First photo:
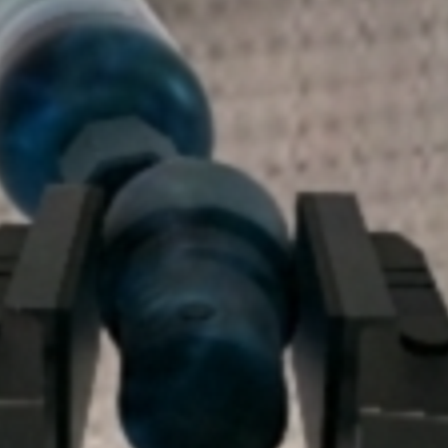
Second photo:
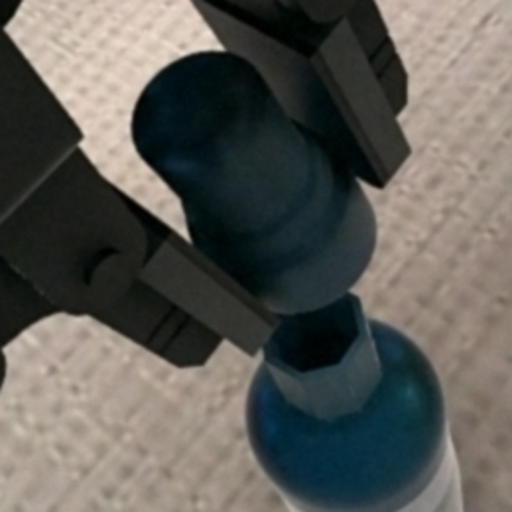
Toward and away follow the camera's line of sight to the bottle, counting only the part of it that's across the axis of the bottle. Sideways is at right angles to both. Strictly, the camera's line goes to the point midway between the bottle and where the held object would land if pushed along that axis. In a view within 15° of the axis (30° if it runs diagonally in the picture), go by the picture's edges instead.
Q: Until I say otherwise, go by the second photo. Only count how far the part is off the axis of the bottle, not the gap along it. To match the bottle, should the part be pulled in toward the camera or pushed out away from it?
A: Pulled in

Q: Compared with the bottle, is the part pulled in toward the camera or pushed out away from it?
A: Pushed out

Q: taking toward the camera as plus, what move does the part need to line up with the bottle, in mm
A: +5.1 mm

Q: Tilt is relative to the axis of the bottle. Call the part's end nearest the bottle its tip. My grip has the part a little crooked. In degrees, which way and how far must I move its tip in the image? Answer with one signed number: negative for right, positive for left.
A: 11°

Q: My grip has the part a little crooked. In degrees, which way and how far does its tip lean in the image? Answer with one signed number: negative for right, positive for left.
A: -11°

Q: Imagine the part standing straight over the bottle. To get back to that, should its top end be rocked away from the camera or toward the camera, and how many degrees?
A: Away from the camera, 6 degrees.

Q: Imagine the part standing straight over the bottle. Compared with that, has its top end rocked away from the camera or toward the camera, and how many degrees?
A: Toward the camera, 6 degrees.

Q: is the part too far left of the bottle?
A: no
